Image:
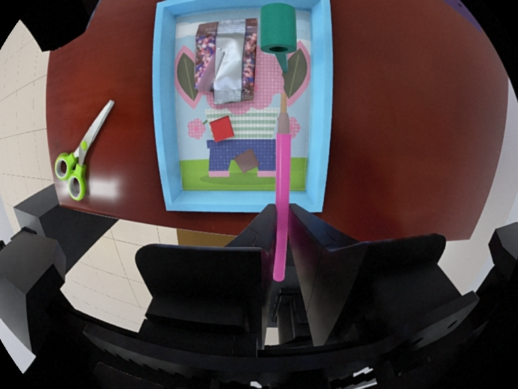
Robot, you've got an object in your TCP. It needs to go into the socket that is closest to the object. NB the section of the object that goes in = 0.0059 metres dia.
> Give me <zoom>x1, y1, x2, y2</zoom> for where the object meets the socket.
<zoom>230, 10, 360, 140</zoom>
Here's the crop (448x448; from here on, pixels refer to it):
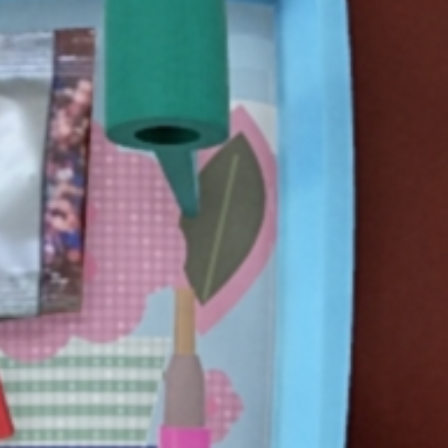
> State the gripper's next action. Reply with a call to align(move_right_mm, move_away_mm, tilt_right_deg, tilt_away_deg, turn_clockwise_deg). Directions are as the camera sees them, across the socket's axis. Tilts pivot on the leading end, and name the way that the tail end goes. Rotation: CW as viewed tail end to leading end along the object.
align(-2.2, 2.6, -1, 1, 0)
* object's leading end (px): (184, 289)
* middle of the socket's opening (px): (167, 135)
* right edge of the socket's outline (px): (201, 136)
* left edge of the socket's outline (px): (133, 135)
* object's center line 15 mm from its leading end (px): (184, 397)
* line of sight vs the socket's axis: 72 deg
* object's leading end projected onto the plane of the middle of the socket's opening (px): (183, 130)
